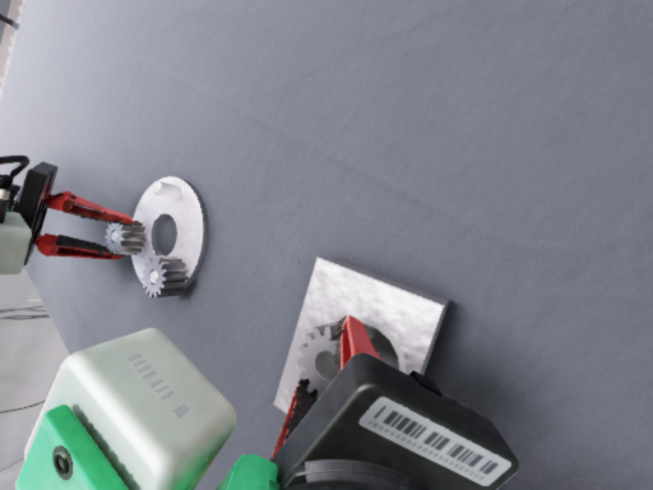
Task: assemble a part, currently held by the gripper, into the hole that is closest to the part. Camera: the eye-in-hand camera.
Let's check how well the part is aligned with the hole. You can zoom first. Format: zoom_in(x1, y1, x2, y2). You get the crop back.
zoom_in(240, 240, 430, 430)
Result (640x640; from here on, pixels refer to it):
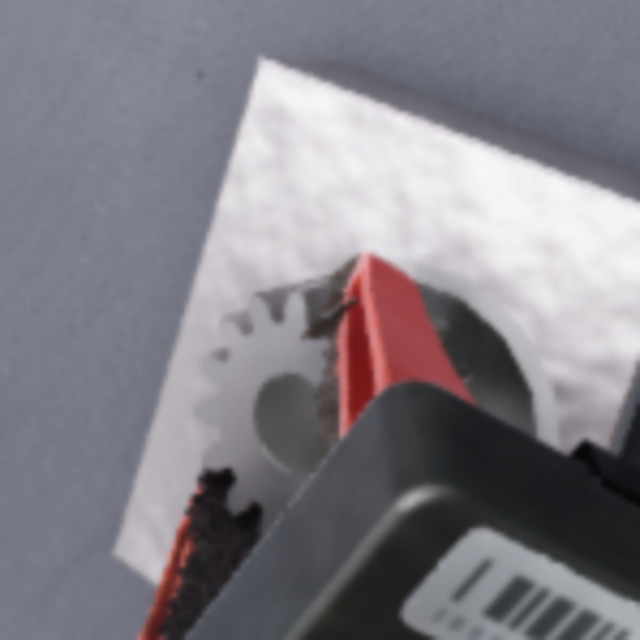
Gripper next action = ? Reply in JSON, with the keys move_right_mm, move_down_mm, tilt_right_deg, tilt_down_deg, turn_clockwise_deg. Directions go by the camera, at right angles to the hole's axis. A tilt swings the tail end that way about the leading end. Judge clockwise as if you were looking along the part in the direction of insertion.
{"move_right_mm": 6.6, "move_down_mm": 4.5, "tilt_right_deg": 5, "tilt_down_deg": 2, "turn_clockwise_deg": 0}
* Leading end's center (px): (367, 386)
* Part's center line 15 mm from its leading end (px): (325, 407)
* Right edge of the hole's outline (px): (538, 435)
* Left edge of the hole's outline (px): (291, 391)
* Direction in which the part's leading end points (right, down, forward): [0.55, 0.08, 0.83]
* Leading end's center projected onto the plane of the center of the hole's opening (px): (374, 381)
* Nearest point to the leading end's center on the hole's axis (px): (401, 417)
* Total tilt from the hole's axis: 6 degrees
